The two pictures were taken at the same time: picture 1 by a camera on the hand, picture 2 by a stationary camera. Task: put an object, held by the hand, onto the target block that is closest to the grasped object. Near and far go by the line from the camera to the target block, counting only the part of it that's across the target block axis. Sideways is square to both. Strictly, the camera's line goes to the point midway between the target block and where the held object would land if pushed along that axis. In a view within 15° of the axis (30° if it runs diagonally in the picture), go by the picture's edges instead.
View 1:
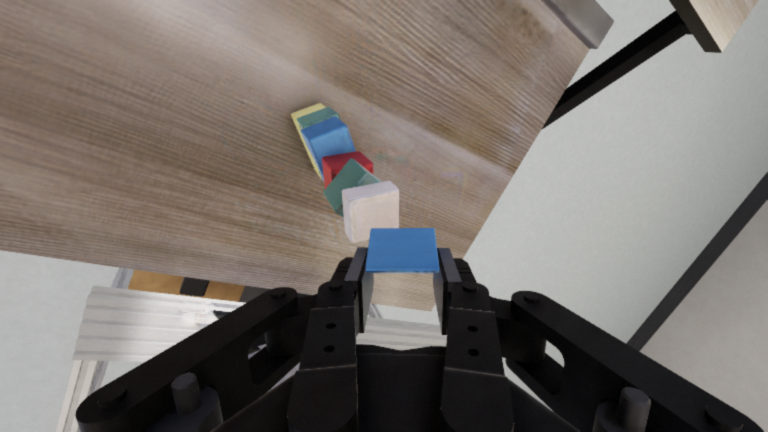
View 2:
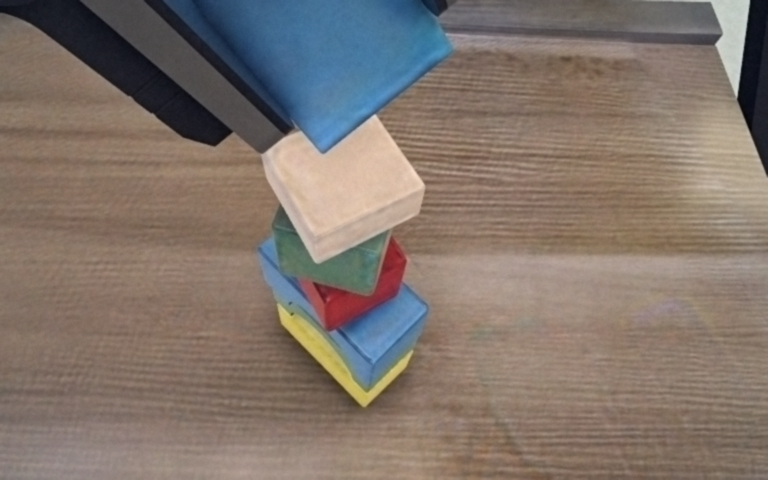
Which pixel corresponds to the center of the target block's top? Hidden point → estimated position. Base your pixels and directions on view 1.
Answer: [375, 217]
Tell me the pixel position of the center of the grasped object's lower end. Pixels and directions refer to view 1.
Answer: [403, 250]
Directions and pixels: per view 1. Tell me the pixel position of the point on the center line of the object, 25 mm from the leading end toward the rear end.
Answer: [402, 287]
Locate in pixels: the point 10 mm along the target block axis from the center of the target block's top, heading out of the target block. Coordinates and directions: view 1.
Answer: [382, 225]
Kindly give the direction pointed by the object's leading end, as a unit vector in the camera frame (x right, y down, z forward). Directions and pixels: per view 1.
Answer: [0.06, -0.56, 0.83]
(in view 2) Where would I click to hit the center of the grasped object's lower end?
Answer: [345, 49]
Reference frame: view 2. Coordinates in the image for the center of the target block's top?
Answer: [343, 165]
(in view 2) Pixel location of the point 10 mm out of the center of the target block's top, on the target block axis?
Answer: [343, 139]
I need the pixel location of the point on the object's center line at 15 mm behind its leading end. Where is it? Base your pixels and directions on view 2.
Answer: [314, 4]
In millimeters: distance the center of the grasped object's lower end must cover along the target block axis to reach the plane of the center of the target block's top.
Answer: 36.2 mm
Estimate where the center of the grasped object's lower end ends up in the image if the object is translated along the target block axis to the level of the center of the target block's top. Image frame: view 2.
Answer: [342, 164]
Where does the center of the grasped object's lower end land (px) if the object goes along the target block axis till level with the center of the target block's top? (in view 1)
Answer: [375, 216]
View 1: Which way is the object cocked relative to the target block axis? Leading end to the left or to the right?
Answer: Right
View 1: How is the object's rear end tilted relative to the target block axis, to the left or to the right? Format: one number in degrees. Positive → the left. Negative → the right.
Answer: 24
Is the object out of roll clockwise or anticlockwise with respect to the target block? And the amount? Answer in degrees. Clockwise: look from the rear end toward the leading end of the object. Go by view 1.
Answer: Anticlockwise, 2 degrees
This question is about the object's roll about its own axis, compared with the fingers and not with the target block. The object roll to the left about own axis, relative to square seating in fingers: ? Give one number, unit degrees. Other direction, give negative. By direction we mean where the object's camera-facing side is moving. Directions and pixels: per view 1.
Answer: 1
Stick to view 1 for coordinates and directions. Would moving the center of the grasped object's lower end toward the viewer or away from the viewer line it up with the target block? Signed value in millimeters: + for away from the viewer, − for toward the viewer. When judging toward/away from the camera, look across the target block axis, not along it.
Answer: 0.1
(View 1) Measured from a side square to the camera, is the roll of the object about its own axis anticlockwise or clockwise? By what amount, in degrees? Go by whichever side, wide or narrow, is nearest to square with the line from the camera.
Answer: Anticlockwise, 2 degrees
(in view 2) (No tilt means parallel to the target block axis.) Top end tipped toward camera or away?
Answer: toward
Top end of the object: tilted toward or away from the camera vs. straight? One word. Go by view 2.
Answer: toward
